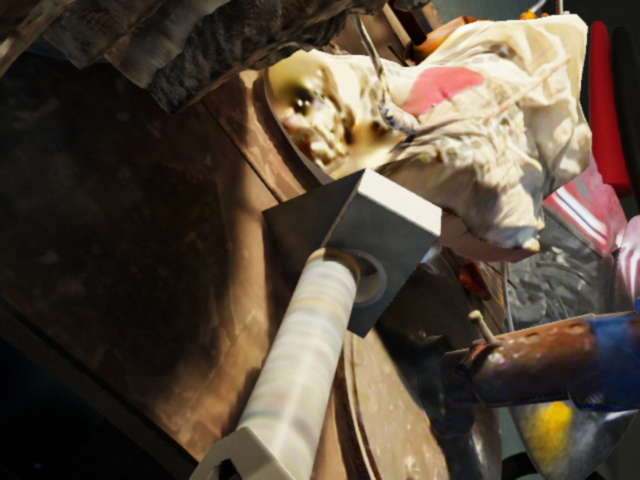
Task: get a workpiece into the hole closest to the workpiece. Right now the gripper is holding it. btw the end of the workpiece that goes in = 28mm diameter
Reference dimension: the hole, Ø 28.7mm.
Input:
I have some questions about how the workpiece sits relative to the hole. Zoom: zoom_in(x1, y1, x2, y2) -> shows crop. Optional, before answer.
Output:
zoom_in(240, 200, 450, 410)
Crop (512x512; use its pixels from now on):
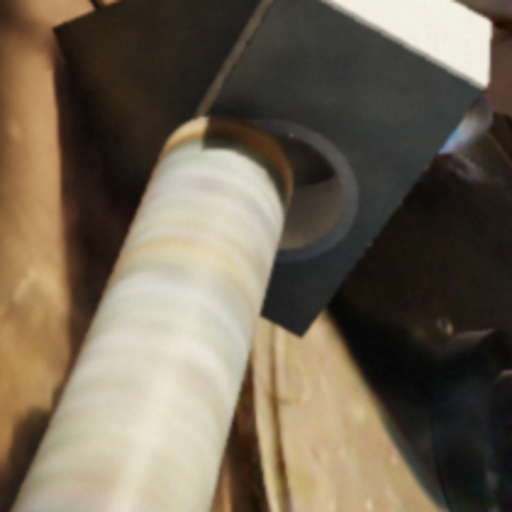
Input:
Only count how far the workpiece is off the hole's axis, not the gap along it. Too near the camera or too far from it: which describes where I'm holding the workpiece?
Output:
Too near the camera.
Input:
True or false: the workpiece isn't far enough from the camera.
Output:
True
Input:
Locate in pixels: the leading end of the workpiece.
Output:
(226, 172)
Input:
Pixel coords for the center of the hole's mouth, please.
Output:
(273, 192)
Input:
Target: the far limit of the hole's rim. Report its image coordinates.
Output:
(255, 245)
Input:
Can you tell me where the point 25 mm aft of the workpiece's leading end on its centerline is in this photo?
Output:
(203, 241)
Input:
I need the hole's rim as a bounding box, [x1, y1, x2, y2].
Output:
[206, 132, 342, 249]
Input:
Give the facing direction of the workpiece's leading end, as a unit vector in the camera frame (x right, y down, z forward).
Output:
[0.20, -0.48, 0.86]
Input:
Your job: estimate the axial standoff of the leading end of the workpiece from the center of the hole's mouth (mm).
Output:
1.3
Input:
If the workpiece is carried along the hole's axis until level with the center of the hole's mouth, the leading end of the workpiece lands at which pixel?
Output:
(227, 169)
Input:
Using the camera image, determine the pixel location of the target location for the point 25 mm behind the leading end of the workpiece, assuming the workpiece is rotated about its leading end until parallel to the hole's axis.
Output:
(201, 241)
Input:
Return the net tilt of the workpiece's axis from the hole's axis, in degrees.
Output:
1.1
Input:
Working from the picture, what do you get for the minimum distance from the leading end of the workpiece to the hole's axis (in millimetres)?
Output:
10.7
